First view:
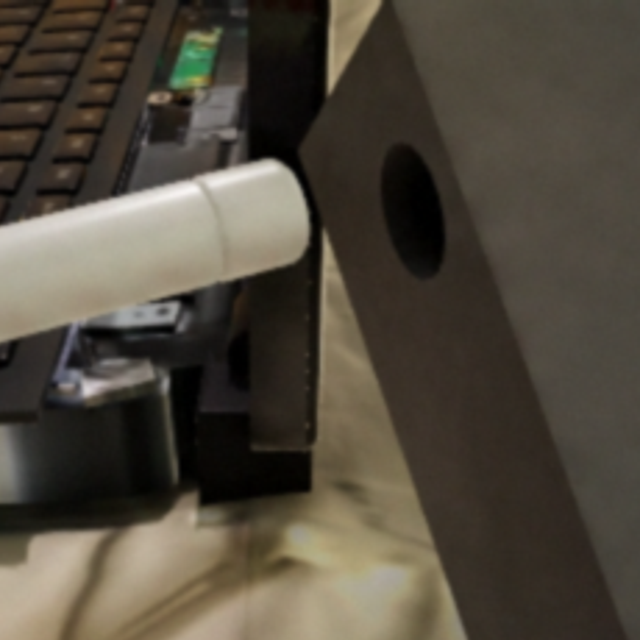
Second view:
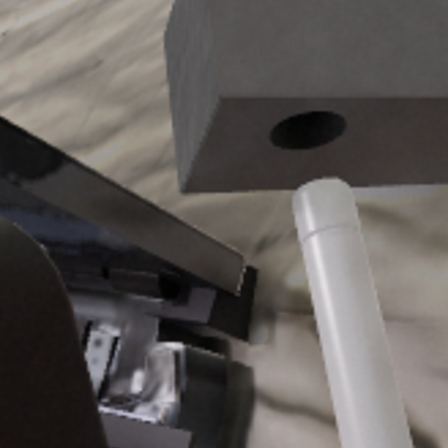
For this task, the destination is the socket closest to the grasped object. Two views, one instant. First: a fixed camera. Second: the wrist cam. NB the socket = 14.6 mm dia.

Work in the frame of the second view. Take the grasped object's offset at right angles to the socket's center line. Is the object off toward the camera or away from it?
toward

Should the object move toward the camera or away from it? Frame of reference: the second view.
away

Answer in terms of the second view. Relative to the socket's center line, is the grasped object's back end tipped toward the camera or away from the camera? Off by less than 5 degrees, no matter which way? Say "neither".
neither

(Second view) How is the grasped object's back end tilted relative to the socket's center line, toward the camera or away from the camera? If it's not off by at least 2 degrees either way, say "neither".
neither
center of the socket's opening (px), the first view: (411, 212)
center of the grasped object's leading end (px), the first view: (294, 207)
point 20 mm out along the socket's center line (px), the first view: (234, 254)
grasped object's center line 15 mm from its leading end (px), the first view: (151, 244)
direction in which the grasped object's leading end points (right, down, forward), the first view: [0.92, -0.28, 0.28]
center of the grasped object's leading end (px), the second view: (319, 187)
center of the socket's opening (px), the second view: (308, 131)
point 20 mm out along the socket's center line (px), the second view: (327, 230)
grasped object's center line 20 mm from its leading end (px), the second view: (344, 298)
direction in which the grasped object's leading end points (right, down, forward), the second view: [-0.22, -0.82, 0.52]
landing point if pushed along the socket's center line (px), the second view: (306, 118)
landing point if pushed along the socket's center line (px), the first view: (420, 178)
